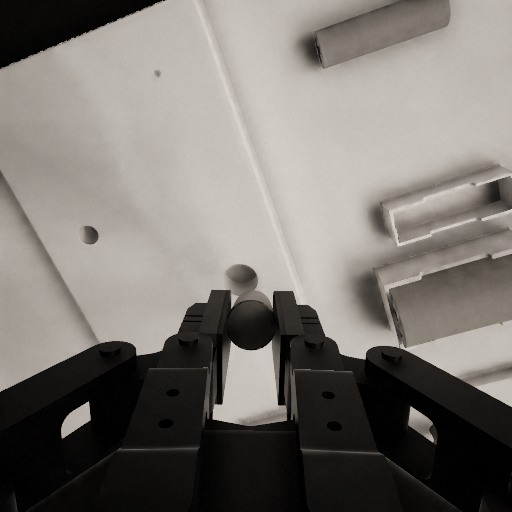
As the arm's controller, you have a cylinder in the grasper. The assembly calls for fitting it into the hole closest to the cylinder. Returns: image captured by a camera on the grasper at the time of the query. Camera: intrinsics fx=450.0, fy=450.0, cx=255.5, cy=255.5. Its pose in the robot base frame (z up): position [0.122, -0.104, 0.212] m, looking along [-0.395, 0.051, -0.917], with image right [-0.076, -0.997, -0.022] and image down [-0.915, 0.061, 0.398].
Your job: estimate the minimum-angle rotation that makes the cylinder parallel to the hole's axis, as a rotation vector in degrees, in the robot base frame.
[-3, -24, 0]
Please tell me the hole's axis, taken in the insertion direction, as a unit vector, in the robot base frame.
[0.00, 0.00, -1.00]
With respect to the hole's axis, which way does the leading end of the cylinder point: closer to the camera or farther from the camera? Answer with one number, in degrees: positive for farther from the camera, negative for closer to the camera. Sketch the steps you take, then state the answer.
If it were straight, the cylinder would be seen about 30° from end-on
It's seen about 6° from end-on
Its back end leans 30 - 6 = 24° closer to the camera, so its leading end points farther from the camera
Answer: 24
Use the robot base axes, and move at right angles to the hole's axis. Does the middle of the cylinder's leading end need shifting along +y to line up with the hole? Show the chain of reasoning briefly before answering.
Move right ≈ -6.9 mm, along [-0.16, -0.99, 0.00]
Move farther from the camera ≈ 0.2 mm, along [-0.99, 0.16, 0.00]
y: -6.9 × -0.99 + 0.2 × 0.16 = 6.9 mm
Answer: yes
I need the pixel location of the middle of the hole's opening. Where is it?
[239, 280]
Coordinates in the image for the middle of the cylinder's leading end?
[252, 308]
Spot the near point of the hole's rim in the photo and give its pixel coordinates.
[241, 264]
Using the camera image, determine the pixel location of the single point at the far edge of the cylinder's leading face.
[251, 327]
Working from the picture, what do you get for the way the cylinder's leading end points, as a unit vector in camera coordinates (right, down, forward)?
[0.00, 0.01, 1.00]
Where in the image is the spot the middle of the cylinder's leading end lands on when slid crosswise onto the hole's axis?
[236, 307]
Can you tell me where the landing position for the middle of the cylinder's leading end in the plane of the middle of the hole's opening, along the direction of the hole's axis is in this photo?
[254, 281]
